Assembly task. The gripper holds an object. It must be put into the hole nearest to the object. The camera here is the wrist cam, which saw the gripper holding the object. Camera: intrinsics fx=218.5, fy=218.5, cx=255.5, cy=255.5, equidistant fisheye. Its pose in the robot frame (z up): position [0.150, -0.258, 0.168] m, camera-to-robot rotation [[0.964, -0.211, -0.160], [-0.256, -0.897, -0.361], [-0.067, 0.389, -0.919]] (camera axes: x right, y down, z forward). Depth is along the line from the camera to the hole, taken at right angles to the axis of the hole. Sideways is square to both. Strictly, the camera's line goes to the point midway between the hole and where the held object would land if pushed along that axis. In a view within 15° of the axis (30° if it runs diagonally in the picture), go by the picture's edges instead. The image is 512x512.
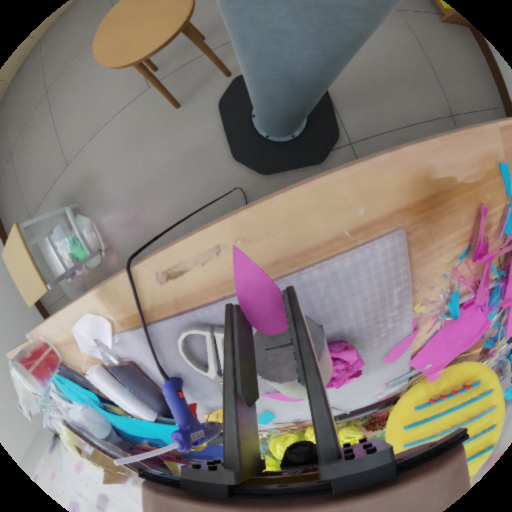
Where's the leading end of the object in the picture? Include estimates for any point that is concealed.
[277, 333]
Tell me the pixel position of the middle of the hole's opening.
[284, 345]
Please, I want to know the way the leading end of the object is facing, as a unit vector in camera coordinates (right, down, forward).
[0.38, 0.83, 0.40]
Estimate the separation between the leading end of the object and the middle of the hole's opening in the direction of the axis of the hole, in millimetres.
14
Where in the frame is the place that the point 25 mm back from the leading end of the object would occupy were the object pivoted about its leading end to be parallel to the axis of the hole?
[263, 312]
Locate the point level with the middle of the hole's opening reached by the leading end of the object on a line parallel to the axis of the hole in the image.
[284, 342]
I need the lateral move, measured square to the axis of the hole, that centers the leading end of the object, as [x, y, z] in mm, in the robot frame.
[0.2, -0.7, 2.5]
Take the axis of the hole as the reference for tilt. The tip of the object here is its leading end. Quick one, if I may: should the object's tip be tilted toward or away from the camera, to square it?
Away
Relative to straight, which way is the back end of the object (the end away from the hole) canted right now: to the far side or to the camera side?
Far side
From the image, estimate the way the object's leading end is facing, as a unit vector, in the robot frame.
[0.13, -0.99, -0.07]
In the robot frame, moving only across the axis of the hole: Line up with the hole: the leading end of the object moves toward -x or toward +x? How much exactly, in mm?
0 mm
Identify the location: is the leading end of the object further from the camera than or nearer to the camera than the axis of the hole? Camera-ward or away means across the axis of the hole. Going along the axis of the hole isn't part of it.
Further
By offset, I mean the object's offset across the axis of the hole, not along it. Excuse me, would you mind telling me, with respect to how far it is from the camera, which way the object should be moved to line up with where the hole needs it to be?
Nearer the camera
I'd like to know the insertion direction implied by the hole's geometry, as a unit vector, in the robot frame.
[0.13, -0.95, -0.28]
